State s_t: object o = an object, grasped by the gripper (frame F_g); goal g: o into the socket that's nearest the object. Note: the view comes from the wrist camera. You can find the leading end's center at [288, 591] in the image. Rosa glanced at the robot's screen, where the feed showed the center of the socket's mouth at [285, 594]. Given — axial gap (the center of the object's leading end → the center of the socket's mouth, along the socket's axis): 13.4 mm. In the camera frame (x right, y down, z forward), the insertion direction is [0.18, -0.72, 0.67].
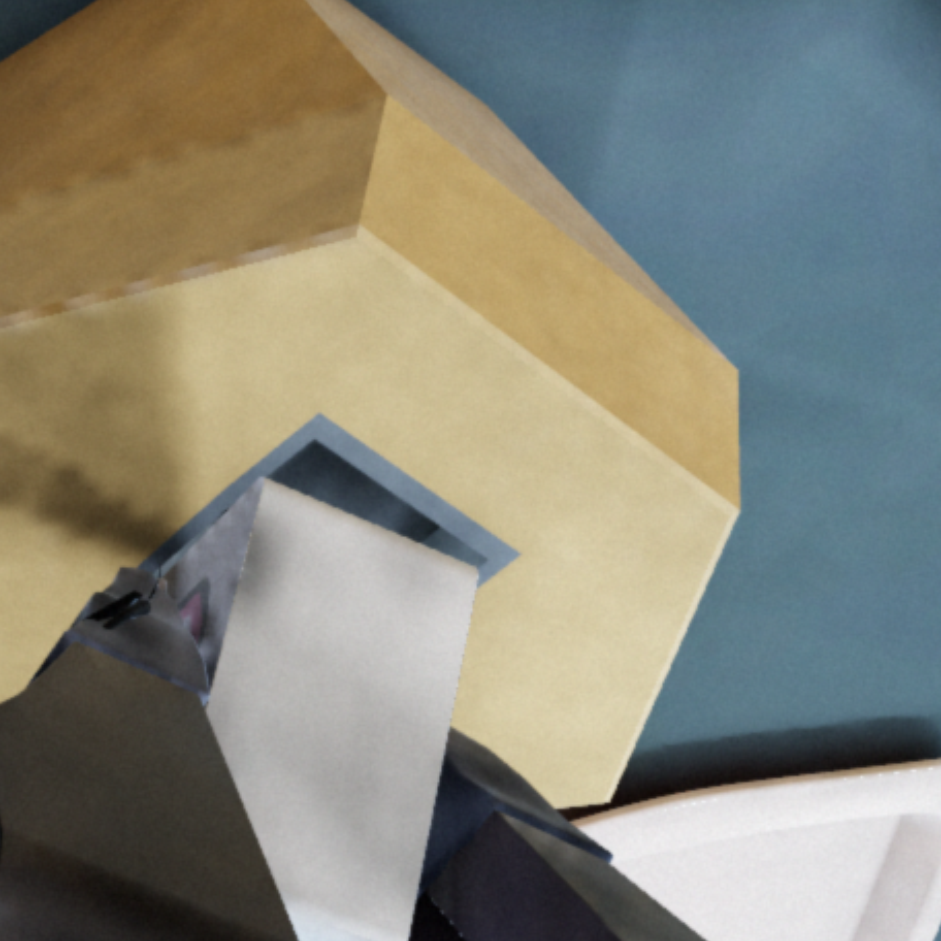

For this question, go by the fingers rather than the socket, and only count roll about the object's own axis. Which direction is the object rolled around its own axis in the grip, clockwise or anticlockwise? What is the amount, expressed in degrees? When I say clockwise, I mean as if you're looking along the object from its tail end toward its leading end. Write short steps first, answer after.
Across its leading end, its midline runs from [188, 549] to [386, 630]
Square in the fingers, that would run from [194, 545] to [379, 635]
So it's rolled about 7° anticlockwise
Answer: 7° anticlockwise
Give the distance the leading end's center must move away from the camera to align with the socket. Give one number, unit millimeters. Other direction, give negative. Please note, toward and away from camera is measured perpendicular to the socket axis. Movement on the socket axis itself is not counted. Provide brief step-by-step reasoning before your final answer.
Leading end at [288, 591], socket at [285, 594]
Gap along the axis ≈ 13.4 mm
Pushed straight in, it lands at [309, 495]
Its miss has a component of 102.0 px nearer to the camera
Scale that way ≈ 6.9 px/mm
Offset = 102.0 / 6.9 = 14.8 mm
Answer: 14.8
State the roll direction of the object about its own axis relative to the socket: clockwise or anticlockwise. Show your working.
Across its leading end, its midline runs from [188, 549] to [386, 630]
Matched to the socket, that would run from [197, 543] to [375, 636]
So it's rolled about 10° anticlockwise
Answer: Anticlockwise
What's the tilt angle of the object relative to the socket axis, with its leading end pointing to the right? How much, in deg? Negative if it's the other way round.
1
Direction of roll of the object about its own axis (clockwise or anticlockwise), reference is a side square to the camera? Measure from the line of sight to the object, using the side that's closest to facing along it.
Clockwise
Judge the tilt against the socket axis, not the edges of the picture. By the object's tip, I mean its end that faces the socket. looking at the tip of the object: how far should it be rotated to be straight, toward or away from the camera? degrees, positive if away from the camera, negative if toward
+16°
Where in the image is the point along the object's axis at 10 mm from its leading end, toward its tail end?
[266, 684]
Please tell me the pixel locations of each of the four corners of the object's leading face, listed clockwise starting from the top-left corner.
[267, 469], [481, 560], [306, 689], [123, 616]
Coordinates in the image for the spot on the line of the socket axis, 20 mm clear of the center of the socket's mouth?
[253, 739]
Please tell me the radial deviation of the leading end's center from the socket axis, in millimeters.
14.8
